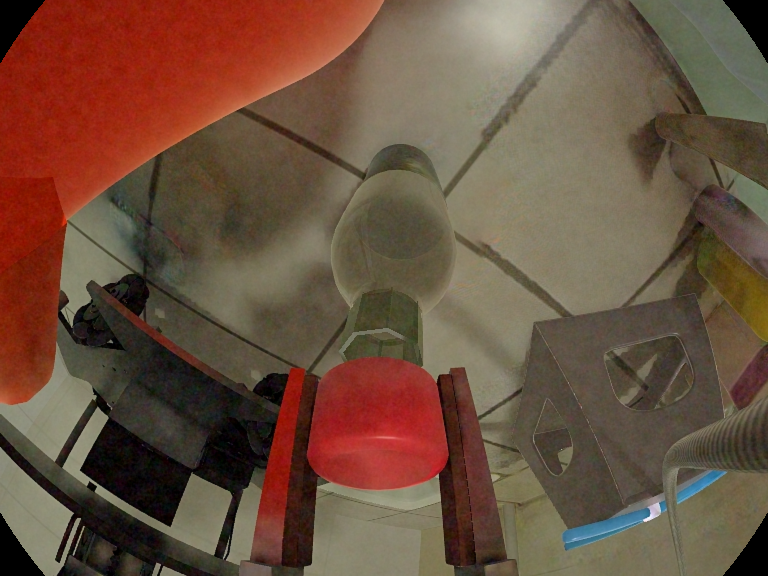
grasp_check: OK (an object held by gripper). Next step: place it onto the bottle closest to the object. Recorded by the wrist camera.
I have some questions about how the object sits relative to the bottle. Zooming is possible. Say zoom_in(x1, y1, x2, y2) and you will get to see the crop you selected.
zoom_in(200, 260, 480, 540)
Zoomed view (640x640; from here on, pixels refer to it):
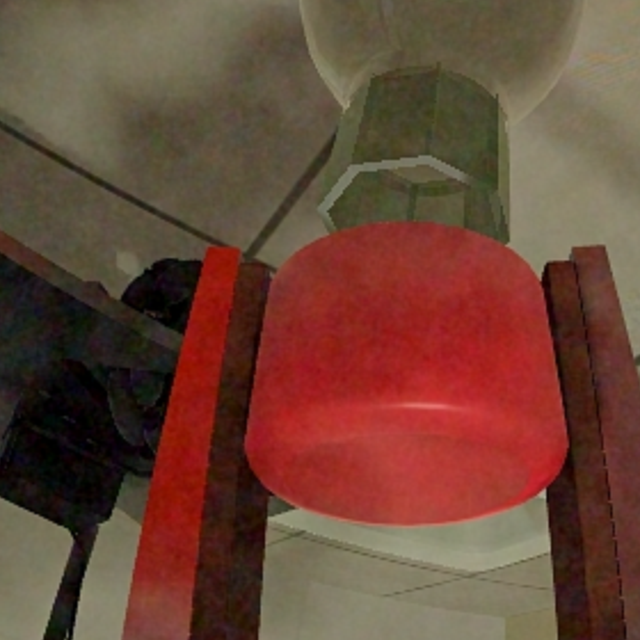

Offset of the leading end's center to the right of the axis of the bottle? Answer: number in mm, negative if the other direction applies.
0.2

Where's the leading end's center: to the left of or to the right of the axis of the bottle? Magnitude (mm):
right, 0.2 mm

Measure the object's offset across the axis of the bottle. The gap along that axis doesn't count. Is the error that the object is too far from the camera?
No

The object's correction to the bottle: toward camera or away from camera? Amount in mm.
Away from camera, 2.9 mm.

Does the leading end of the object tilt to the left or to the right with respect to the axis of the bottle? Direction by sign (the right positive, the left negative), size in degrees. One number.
-6

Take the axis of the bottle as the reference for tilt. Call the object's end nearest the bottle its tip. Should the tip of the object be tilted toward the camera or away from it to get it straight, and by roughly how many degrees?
Toward the camera, 2°

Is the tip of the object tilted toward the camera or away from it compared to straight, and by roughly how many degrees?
Away from the camera, 2°

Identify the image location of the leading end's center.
(405, 302)

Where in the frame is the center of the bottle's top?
(413, 225)

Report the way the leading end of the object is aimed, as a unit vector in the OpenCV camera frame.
[-0.02, -0.55, 0.84]

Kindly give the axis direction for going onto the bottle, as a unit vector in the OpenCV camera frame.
[0.08, -0.57, 0.82]

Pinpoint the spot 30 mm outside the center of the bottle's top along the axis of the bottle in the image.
(387, 431)

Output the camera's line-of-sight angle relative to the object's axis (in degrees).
53 degrees

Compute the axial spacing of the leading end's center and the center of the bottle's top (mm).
14.6 mm

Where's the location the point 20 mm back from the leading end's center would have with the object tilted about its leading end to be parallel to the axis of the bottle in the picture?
(385, 460)

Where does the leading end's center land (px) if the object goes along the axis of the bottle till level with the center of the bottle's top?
(416, 211)
